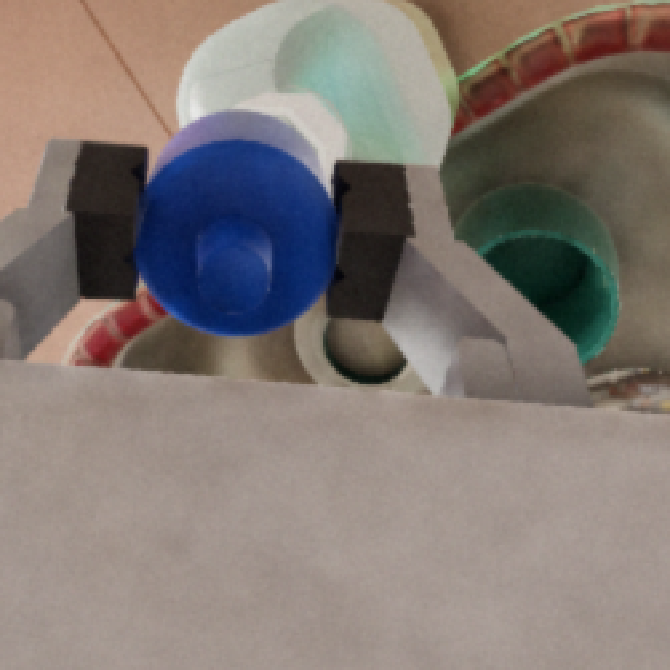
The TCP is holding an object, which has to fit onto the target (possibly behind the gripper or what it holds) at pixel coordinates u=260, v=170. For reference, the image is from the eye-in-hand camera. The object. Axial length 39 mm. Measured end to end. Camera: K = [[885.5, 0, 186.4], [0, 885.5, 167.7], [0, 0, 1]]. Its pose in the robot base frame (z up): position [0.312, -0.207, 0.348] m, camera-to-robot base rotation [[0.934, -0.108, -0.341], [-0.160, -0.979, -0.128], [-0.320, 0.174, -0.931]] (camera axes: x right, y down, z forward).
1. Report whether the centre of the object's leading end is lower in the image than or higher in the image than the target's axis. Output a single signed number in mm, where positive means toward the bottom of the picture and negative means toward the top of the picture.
+3.1

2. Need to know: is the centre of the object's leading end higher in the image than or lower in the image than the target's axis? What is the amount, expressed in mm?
lower, 3.1 mm

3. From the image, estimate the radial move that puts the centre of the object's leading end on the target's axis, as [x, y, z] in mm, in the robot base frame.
[2.6, 2.7, 0.0]

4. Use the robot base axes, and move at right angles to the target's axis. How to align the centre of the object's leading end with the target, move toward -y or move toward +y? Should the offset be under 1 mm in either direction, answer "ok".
+y

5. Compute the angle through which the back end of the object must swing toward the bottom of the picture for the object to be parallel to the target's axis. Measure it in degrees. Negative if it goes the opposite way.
-4

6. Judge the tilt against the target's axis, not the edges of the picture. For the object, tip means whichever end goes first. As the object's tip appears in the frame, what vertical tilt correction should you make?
Tip tilted down

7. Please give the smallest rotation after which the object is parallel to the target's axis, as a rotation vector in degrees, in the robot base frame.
[-6, -14, 0]

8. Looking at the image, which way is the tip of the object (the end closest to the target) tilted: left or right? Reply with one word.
left

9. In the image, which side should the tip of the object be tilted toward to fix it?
Right
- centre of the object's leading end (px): (237, 195)
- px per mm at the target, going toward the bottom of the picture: 5.8
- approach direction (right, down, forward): [0.32, -0.17, 0.93]
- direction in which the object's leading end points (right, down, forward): [0.07, -0.25, 0.97]
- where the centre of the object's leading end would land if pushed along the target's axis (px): (248, 187)
